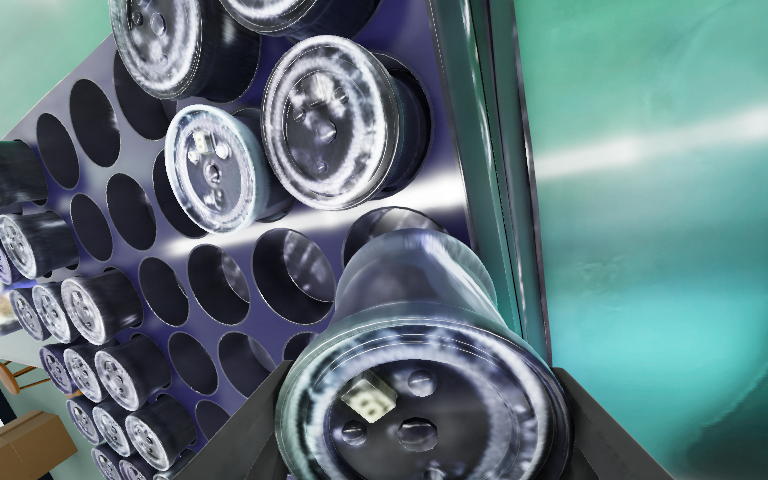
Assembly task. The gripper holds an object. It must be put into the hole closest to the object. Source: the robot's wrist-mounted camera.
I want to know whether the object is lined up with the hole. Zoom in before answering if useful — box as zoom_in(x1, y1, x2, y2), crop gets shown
zoom_in(220, 10, 690, 480)
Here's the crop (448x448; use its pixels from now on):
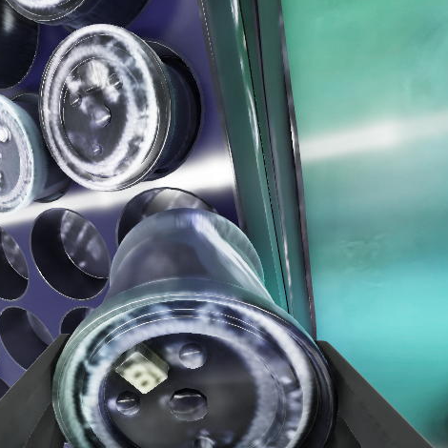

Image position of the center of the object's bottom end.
(184, 275)

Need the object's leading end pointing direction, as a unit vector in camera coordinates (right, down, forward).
[0.08, -0.30, 0.95]

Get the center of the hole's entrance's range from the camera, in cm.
17.6 cm

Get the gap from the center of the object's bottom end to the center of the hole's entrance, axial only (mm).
30.7

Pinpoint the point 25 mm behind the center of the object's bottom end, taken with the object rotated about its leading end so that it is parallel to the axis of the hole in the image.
(166, 302)

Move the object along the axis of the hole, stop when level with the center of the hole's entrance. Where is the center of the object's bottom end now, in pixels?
(201, 251)

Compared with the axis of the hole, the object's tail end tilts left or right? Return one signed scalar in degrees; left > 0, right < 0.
-19

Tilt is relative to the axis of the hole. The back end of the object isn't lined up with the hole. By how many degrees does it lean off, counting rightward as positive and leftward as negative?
+19°

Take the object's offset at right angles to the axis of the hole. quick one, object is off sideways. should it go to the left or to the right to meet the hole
to the left

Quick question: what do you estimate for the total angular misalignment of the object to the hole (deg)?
19
